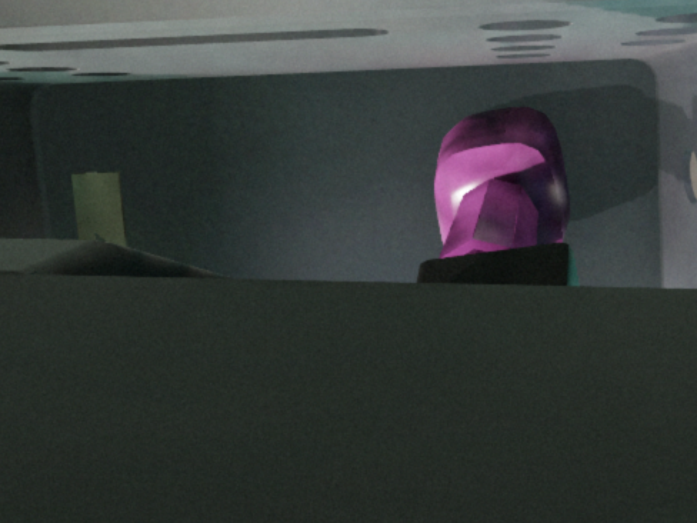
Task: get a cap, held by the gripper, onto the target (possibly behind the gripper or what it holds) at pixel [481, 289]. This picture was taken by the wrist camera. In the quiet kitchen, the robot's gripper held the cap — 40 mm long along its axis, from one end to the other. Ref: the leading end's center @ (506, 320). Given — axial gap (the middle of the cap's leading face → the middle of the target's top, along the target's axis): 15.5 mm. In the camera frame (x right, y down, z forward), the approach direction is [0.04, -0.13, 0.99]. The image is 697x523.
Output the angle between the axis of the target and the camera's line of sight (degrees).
21°

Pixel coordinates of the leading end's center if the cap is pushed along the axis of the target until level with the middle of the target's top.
(512, 278)

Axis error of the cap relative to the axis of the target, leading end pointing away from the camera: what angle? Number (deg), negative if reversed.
-9

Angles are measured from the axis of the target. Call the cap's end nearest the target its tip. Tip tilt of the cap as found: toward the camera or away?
As found, the tip is tilted 9° toward the camera.

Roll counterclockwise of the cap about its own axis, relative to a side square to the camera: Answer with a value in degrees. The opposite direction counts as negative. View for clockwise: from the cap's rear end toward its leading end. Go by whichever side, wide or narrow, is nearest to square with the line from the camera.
15

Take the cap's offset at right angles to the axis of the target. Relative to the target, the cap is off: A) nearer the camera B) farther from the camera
A

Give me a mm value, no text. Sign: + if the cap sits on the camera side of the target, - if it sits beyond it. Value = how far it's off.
2.4
